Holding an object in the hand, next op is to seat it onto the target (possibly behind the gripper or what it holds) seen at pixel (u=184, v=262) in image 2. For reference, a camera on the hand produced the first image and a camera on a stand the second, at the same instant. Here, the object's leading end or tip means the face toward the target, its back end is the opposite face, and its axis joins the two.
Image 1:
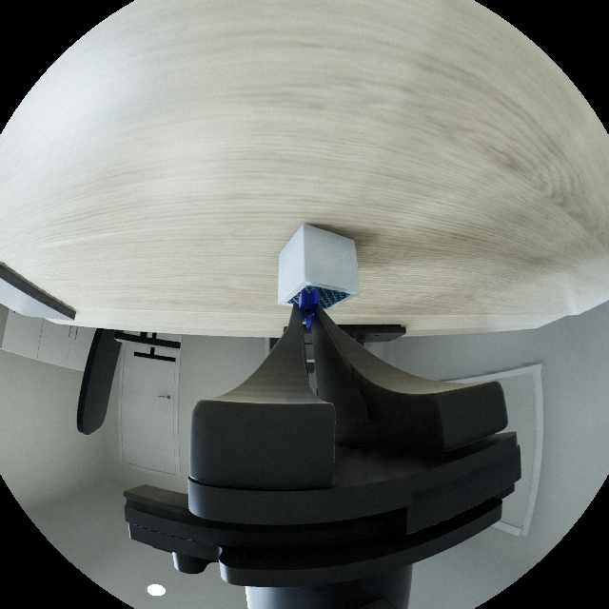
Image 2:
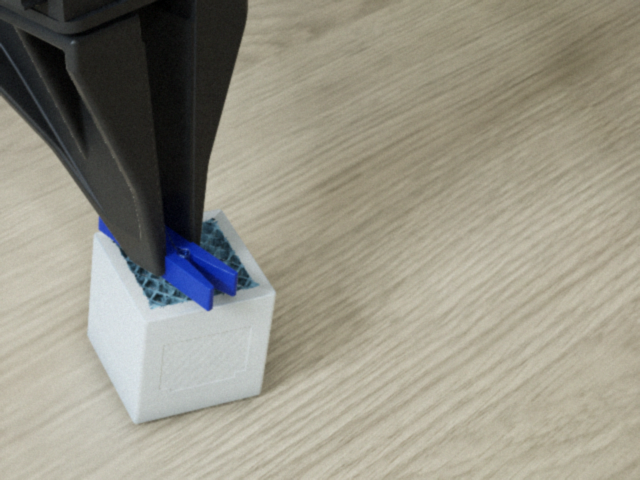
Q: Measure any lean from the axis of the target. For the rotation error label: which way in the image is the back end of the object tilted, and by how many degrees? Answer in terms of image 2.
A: Left, 2°
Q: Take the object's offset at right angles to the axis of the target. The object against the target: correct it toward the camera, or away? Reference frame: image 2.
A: away
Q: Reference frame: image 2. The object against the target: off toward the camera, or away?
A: toward the camera
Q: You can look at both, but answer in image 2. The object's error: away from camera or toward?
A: Toward the camera.
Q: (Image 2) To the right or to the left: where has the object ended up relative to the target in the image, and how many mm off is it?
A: To the left, 5.4 mm
